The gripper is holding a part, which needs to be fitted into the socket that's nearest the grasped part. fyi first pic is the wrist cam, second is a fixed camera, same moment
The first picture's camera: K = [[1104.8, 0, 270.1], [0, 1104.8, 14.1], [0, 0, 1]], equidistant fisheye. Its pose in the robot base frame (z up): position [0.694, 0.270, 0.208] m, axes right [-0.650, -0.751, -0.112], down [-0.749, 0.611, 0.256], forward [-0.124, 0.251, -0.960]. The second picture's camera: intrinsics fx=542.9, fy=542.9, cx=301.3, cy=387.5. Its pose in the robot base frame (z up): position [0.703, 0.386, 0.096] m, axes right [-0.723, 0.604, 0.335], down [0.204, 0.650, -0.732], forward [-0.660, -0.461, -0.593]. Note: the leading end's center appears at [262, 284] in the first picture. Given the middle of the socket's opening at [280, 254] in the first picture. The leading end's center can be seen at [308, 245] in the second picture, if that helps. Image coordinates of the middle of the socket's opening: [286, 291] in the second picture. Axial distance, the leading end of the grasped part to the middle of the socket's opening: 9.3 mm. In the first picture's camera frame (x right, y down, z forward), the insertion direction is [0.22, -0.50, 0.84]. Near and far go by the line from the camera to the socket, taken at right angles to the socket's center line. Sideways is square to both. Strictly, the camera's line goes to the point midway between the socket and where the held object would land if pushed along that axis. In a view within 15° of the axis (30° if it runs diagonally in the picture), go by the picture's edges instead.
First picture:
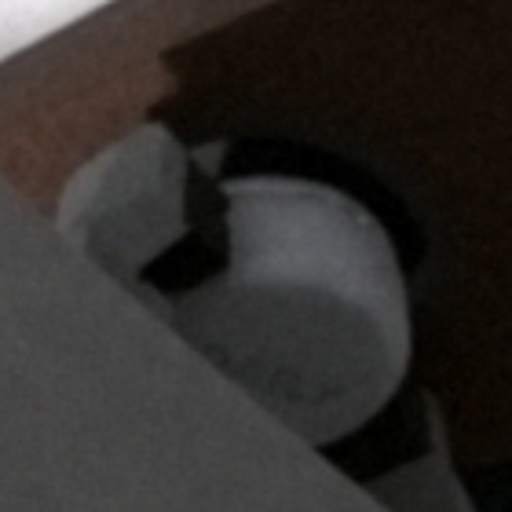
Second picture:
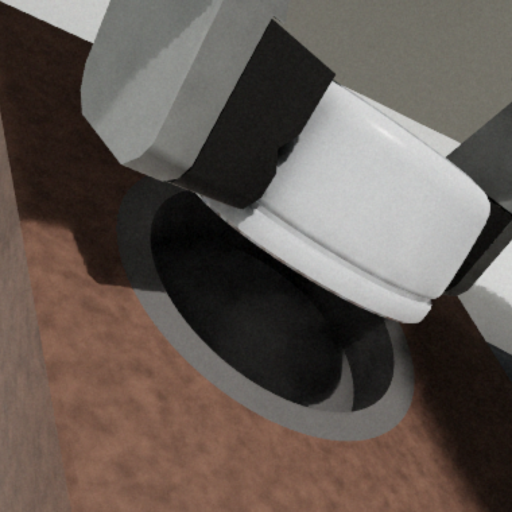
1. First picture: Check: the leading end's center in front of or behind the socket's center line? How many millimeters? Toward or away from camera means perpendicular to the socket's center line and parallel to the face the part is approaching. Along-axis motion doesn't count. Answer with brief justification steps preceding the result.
The first picture: leading end at [262, 284], socket at [280, 254]
The second picture: leading end at [308, 245], socket at [286, 291]
Let g be the gap along the axis, d the offset away from the first picture's camera, and s the offset to the right in the first picture
s ≈ -1.2 mm
In the first picture it looks 5.1 mm out along the axis: 0.7 g + 0.71 d = 5.1
In the second picture it looks -1.9 mm across the axis (right is positive): 1.0 d - 0.03 s = -1.9
Solving: g = 9.2 mm, d = -1.9 mm
So: In front, 1.9 mm
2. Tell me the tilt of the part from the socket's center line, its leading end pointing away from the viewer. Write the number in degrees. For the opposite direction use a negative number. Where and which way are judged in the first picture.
8
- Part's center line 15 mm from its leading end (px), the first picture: [270, 353]
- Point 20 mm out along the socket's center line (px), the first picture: [250, 346]
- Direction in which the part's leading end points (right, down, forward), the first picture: [-0.08, -0.45, 0.89]
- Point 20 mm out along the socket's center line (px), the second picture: [365, 195]
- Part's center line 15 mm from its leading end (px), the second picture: [364, 150]
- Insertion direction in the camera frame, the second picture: [-0.57, 0.56, 0.61]
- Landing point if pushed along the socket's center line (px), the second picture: [274, 286]
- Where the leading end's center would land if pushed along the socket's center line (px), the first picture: [276, 243]
